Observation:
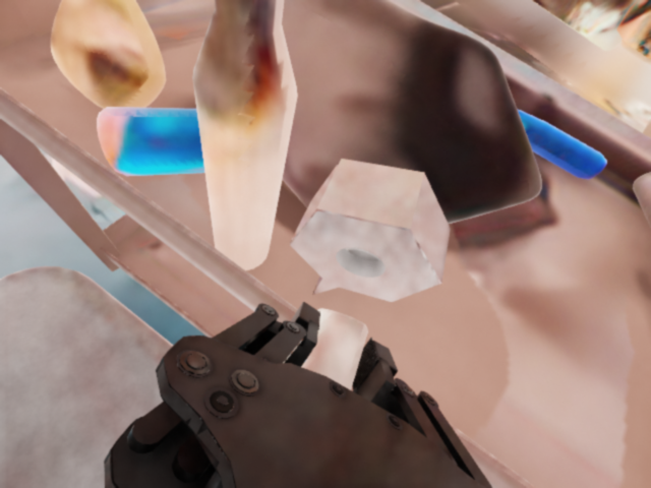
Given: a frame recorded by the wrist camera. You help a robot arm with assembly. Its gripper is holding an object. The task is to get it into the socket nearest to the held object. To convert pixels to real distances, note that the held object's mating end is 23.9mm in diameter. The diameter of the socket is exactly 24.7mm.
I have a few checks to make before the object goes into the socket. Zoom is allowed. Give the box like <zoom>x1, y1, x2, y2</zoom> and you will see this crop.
<zoom>280, 200, 490, 410</zoom>
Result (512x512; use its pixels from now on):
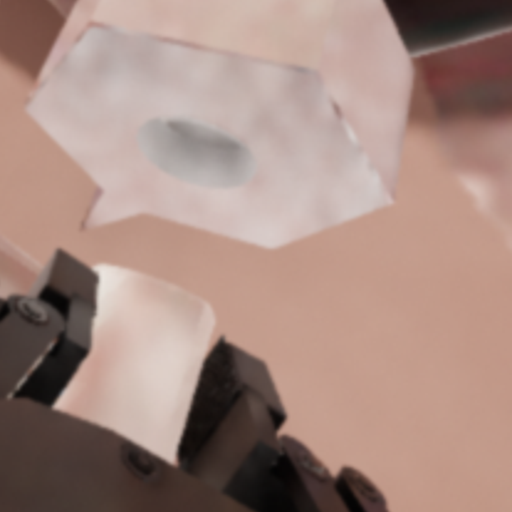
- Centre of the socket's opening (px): (195,154)
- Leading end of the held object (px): (152,287)
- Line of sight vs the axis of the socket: 60°
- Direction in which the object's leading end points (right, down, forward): [0.34, -0.87, 0.35]
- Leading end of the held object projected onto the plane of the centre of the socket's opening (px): (197,154)
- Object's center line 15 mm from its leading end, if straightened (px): (125,369)
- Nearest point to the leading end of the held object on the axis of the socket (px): (150,287)

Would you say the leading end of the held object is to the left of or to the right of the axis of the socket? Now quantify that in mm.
Right, 0.5 mm

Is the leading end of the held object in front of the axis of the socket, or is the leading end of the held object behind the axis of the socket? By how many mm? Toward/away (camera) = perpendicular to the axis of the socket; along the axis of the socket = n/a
In front, 0.3 mm

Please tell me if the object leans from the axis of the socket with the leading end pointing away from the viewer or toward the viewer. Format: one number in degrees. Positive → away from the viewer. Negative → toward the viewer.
-11

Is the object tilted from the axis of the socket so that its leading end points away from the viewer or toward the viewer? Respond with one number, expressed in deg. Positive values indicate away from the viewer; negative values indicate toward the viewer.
-11
